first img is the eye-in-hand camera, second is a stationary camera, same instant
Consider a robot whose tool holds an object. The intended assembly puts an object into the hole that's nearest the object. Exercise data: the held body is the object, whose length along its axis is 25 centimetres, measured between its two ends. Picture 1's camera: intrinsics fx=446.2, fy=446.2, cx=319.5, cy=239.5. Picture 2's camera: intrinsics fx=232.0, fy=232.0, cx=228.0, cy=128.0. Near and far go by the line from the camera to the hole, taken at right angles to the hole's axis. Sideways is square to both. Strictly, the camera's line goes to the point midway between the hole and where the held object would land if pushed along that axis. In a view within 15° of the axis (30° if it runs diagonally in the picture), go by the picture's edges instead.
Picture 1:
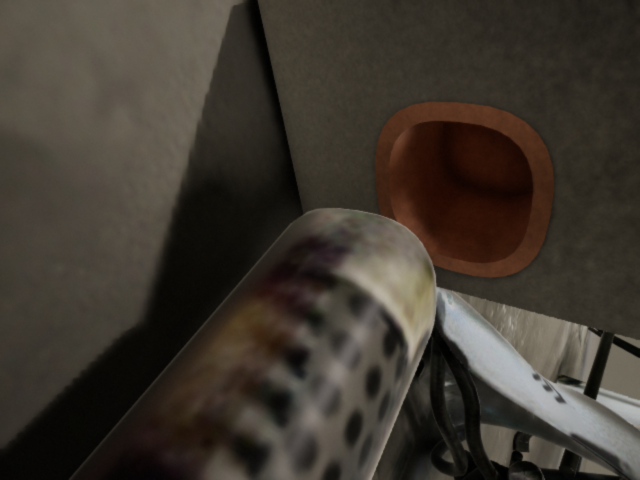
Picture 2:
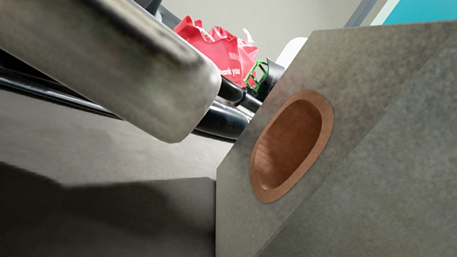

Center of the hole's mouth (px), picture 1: (454, 196)
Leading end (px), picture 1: (369, 266)
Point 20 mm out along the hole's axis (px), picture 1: (420, 239)
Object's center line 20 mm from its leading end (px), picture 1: (323, 338)
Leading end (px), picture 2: (201, 108)
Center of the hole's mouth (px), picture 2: (282, 141)
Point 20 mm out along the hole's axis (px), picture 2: (239, 115)
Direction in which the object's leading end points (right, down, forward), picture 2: [0.79, 0.53, 0.31]
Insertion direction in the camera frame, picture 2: [0.84, 0.48, 0.23]
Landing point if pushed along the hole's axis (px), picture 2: (274, 151)
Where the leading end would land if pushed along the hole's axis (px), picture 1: (433, 191)

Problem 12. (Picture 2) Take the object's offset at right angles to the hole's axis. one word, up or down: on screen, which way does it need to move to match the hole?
up

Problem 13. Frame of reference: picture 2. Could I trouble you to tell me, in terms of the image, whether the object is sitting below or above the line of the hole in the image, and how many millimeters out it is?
Below, 5.0 mm

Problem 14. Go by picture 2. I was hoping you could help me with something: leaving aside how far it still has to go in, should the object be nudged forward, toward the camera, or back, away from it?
forward

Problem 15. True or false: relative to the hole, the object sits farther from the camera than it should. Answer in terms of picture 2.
True

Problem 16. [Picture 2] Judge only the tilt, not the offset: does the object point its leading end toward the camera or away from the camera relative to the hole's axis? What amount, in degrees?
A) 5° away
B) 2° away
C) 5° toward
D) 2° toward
A

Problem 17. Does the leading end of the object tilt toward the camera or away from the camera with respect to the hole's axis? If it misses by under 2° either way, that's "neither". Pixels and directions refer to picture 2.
Away
